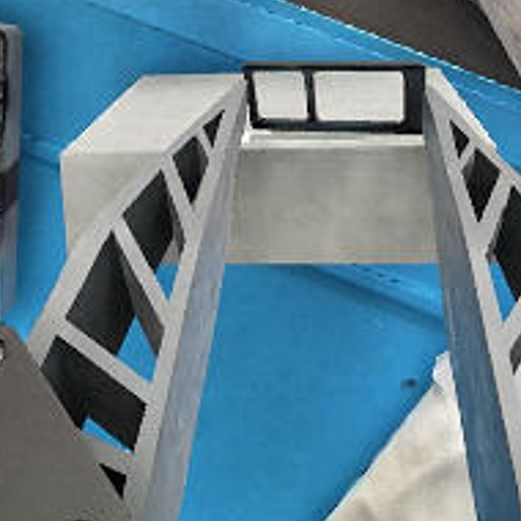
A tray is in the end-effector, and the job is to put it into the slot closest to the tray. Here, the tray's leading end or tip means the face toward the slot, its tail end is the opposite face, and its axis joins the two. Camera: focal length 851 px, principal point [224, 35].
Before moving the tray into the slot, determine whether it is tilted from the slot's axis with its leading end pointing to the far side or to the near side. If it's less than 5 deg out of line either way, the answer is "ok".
Far side

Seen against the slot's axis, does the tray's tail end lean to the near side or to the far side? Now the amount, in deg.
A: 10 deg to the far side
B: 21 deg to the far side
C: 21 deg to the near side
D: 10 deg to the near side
C

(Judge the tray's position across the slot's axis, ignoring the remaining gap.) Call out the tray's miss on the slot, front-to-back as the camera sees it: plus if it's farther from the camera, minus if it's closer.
-18.1 mm

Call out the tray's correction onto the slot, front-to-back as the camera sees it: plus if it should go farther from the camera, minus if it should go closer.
+18.1 mm

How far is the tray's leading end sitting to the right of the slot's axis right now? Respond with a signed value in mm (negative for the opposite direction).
-0.3

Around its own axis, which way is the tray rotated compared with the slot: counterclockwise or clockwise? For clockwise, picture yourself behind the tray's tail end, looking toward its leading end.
Clockwise

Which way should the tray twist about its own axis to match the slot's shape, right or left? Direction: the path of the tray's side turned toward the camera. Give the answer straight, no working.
Right
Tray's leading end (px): [337, 131]
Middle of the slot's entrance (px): [338, 135]
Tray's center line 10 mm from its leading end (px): [335, 84]
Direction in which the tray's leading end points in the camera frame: [0.10, 0.87, 0.49]
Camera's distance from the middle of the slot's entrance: 17.2 cm
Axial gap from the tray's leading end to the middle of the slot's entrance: 5.7 mm
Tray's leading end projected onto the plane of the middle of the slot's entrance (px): [338, 162]
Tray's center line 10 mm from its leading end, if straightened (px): [335, 75]
